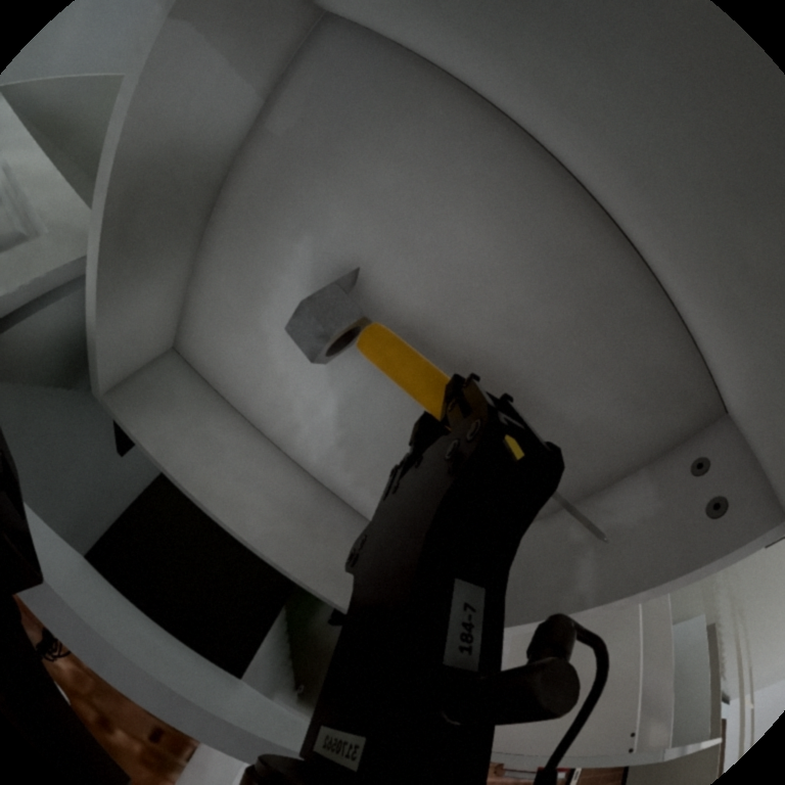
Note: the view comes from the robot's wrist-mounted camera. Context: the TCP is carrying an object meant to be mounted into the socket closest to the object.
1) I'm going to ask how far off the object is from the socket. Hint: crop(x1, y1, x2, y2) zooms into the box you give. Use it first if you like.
crop(290, 260, 480, 450)
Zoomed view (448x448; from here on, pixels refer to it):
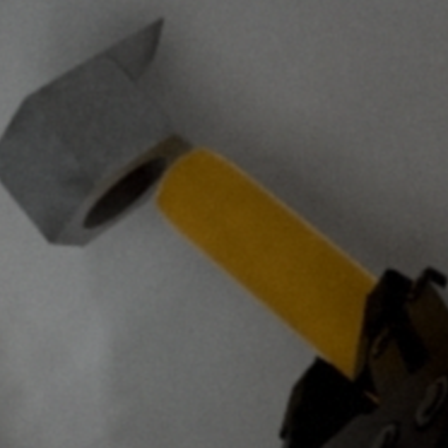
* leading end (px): [174, 172]
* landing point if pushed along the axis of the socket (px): [164, 160]
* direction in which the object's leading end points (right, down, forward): [-0.76, -0.64, 0.11]
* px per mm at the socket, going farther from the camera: 1.2
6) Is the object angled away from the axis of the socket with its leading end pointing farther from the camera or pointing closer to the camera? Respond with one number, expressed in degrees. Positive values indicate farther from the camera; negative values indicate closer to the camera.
+3
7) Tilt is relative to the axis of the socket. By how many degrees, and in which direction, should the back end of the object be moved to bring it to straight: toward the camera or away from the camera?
3°, away from the camera
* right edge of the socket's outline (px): [166, 158]
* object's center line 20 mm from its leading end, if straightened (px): [236, 244]
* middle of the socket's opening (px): [125, 193]
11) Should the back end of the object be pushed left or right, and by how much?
Left, 10°
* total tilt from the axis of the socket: 10°
